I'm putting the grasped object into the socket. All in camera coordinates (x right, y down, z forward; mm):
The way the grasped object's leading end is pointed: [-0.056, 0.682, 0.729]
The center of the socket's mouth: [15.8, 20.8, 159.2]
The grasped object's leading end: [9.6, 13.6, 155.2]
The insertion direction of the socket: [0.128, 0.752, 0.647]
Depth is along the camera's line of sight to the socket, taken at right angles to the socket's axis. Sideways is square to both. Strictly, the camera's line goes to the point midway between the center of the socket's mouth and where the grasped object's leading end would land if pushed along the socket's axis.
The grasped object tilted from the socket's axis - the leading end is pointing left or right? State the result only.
Left
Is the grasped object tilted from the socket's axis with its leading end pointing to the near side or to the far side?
Far side
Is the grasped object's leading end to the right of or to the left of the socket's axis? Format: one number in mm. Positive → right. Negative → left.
-5.1
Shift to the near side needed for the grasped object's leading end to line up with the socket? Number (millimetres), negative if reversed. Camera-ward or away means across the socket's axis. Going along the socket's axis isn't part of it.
1.7
